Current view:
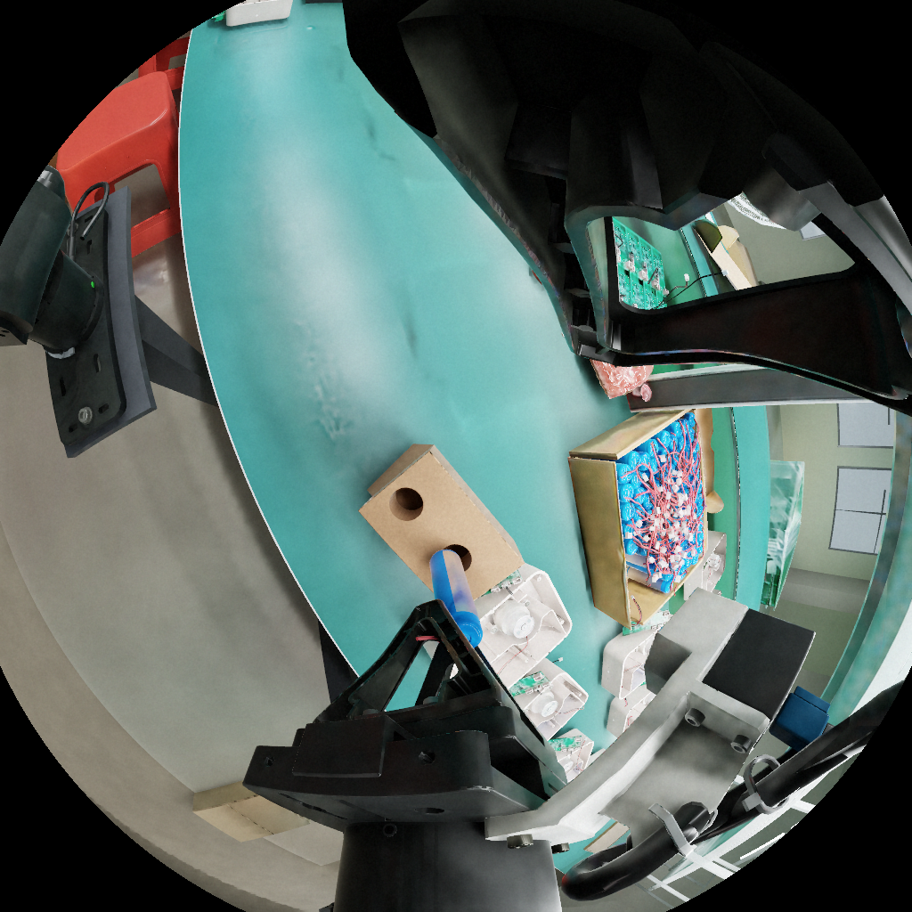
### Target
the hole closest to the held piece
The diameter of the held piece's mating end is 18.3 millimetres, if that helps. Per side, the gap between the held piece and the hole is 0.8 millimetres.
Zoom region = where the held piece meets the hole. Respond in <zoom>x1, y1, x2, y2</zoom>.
<zoom>360, 530, 510, 680</zoom>
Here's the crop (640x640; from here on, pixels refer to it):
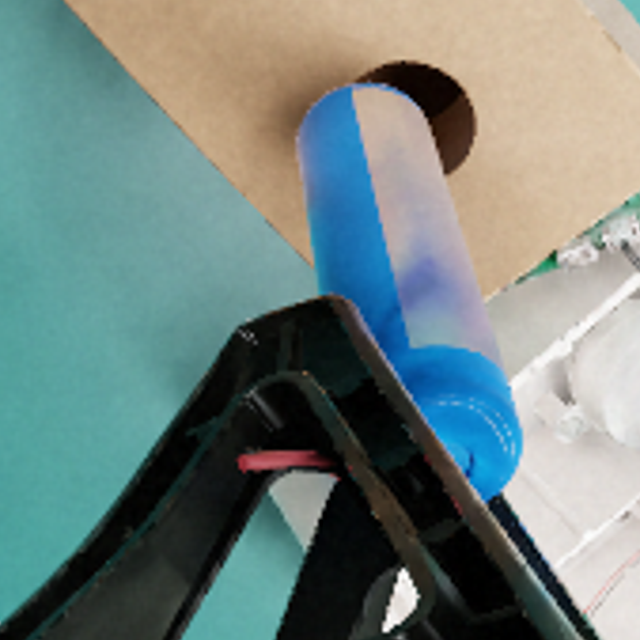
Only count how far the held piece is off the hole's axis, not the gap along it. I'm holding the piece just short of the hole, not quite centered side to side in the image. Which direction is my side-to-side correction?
Rightward.
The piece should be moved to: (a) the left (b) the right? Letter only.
b
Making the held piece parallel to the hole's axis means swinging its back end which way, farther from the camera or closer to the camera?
closer
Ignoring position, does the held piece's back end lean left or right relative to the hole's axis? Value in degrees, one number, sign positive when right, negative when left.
8
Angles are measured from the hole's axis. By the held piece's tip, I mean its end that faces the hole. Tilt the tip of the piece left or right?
Right
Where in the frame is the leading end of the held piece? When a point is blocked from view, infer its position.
[362, 136]
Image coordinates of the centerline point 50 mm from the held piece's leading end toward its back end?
[416, 369]
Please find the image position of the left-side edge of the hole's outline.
[334, 124]
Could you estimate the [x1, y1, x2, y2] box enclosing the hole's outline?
[334, 61, 476, 189]
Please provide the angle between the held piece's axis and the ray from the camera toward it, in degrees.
32°
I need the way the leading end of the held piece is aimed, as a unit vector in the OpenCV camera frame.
[-0.14, -0.24, 0.96]
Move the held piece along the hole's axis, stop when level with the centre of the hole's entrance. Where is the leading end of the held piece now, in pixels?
[363, 122]
